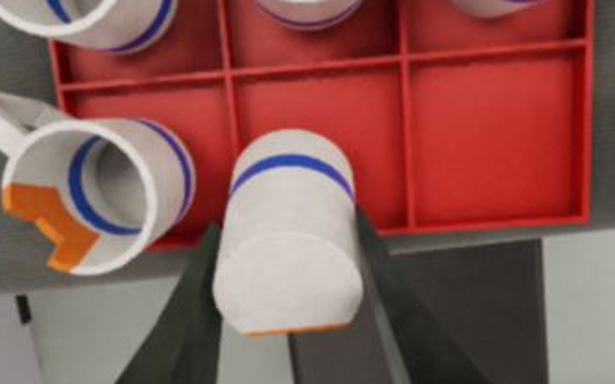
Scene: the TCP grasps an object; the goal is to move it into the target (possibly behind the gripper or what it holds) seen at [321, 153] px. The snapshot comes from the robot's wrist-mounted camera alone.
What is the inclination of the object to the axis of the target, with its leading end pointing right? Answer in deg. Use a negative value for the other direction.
-2

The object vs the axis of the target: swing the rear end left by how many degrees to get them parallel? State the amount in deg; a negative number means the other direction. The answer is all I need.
+2

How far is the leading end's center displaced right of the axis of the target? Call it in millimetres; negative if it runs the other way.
-12.4

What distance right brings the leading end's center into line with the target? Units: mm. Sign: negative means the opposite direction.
+12.4

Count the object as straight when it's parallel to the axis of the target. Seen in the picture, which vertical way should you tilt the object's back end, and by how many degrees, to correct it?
Up, 19°

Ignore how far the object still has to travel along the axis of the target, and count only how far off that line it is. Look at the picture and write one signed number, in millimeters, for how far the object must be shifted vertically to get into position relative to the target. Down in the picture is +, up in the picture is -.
-12.7 mm

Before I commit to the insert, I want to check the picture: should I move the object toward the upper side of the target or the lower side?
Move it toward the upper side in the picture.
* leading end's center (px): (292, 185)
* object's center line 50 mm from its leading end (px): (289, 259)
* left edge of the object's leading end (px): (232, 186)
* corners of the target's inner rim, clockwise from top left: (230, 75), (401, 60), (409, 228), (247, 238)
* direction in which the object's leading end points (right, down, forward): [0.00, -0.47, 0.89]
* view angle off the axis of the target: 6 degrees

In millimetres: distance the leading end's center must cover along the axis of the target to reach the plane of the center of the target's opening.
Unclear from nearly end-on: roughly 5 to 25 mm. A side view would settle it.
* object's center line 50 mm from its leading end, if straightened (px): (283, 213)
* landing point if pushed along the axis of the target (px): (294, 180)
